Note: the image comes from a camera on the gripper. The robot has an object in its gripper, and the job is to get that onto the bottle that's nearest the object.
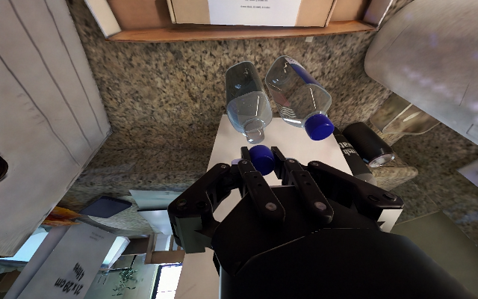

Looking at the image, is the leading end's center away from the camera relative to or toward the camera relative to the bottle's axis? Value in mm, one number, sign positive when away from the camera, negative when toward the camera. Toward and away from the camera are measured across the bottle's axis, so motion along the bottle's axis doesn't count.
2.7
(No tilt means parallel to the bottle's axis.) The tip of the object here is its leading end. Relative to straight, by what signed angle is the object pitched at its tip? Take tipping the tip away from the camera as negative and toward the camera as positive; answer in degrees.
-15°
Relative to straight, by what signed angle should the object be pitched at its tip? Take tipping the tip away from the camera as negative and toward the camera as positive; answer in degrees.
+15°
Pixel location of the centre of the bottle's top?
(255, 138)
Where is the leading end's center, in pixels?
(258, 154)
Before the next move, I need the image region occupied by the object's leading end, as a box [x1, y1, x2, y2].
[246, 144, 271, 164]
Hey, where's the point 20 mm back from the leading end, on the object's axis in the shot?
(261, 165)
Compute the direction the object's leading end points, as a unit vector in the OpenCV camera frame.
[-0.04, -0.55, 0.83]
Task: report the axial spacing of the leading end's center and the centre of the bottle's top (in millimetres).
25.0 mm
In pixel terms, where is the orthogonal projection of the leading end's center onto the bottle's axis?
(259, 153)
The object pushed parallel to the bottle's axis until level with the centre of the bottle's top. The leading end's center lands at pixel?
(255, 139)
